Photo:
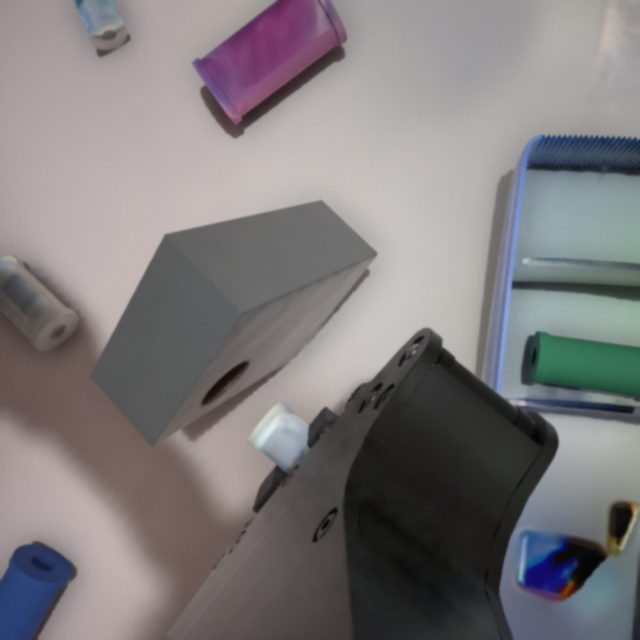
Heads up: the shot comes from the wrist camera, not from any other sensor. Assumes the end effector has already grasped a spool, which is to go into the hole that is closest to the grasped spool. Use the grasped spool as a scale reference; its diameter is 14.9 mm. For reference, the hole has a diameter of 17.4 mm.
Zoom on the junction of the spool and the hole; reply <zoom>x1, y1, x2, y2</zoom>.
<zoom>170, 300, 350, 480</zoom>
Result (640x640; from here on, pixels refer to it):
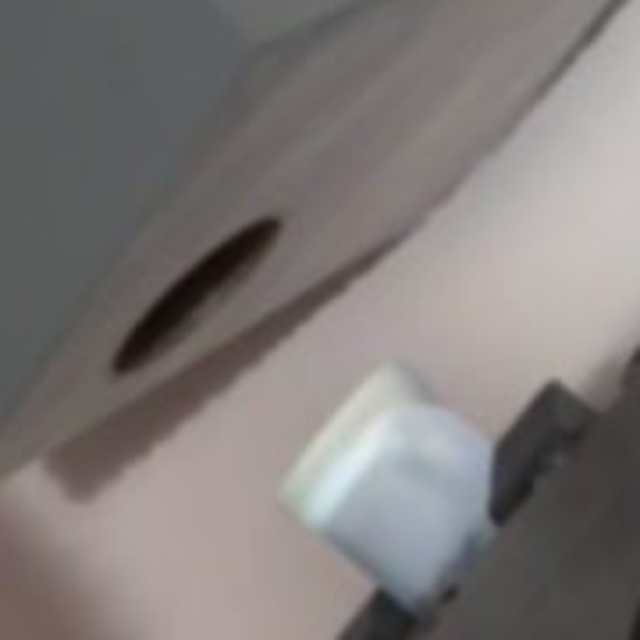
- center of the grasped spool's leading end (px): (338, 431)
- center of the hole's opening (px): (198, 296)
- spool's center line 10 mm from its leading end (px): (435, 514)
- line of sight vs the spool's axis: 83°
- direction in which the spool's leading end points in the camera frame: [-0.77, -0.61, 0.16]

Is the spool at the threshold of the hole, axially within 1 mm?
no
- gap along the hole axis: 15.3 mm
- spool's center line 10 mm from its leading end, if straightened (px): (425, 524)
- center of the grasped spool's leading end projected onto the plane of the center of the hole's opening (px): (207, 292)
